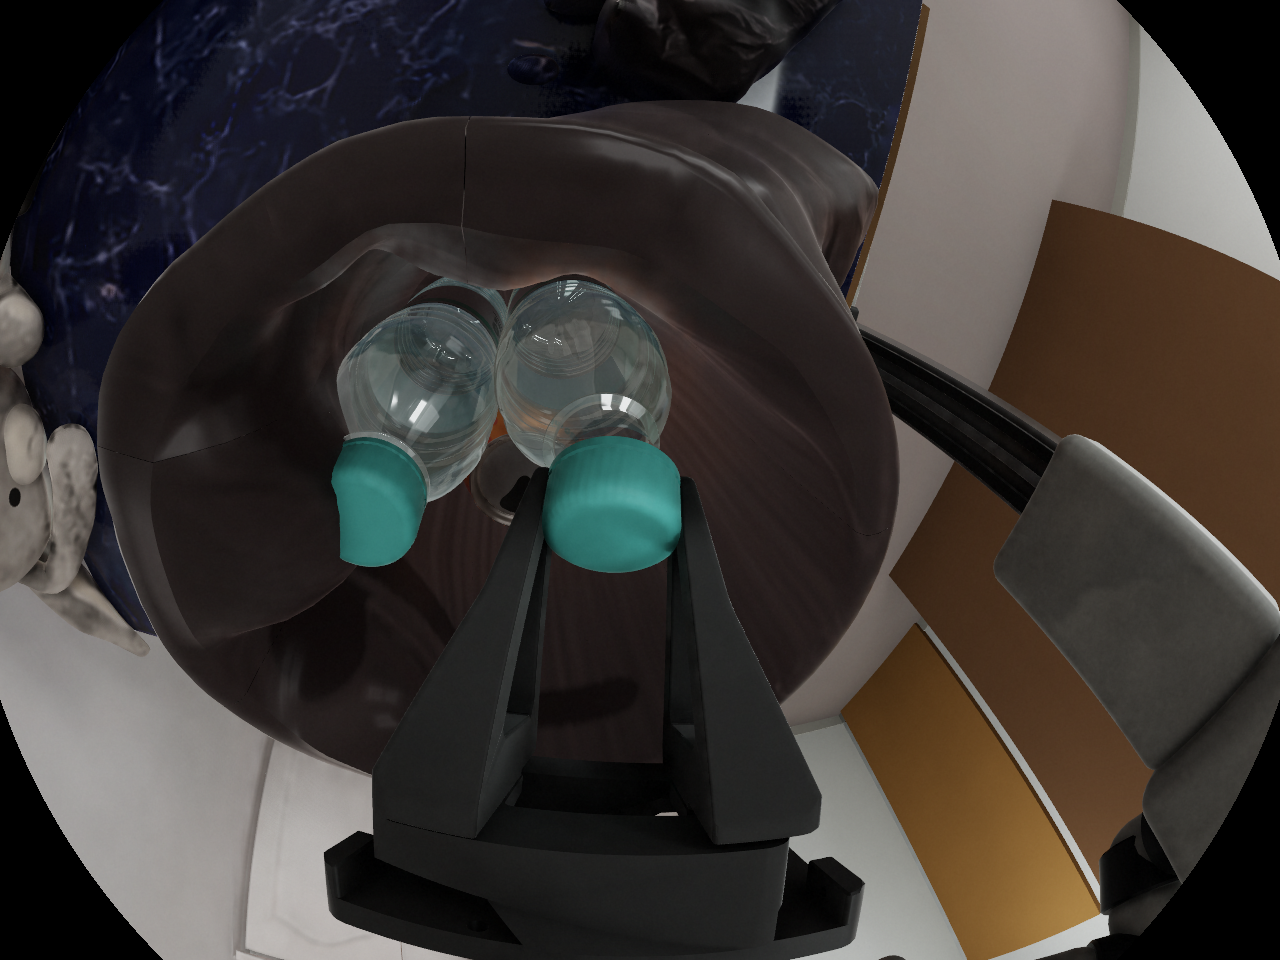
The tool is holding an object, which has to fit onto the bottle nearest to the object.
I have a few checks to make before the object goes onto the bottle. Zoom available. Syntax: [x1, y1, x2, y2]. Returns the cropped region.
[440, 350, 700, 610]
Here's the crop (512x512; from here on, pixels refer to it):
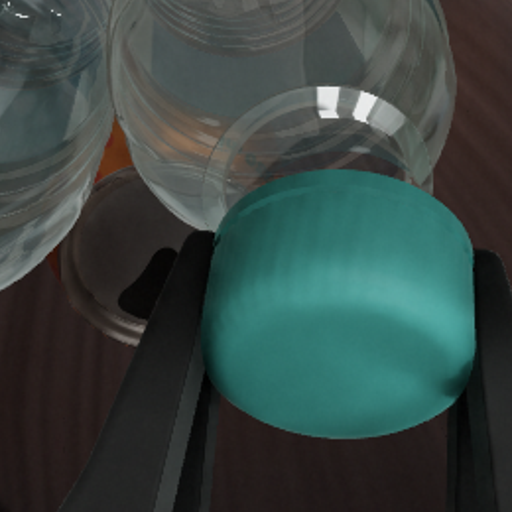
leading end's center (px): [342, 261]
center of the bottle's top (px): [320, 196]
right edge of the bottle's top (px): [432, 161]
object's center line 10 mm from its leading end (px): [338, 329]
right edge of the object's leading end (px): [472, 248]
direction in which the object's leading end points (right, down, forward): [0.01, -0.76, 0.65]
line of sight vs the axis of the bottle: 30.1°
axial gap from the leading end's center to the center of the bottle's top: 1.7 cm
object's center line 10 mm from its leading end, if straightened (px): [358, 310]
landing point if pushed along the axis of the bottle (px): [321, 194]

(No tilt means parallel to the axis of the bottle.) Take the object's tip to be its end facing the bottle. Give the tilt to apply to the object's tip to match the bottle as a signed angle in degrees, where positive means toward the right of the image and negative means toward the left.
-16.0°

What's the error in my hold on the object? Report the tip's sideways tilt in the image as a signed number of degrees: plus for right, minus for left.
16.0°

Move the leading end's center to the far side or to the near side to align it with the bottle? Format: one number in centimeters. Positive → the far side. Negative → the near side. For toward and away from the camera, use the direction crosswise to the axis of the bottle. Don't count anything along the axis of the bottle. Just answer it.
0.0

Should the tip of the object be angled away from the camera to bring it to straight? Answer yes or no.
yes

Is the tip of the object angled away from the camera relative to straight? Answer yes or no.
no
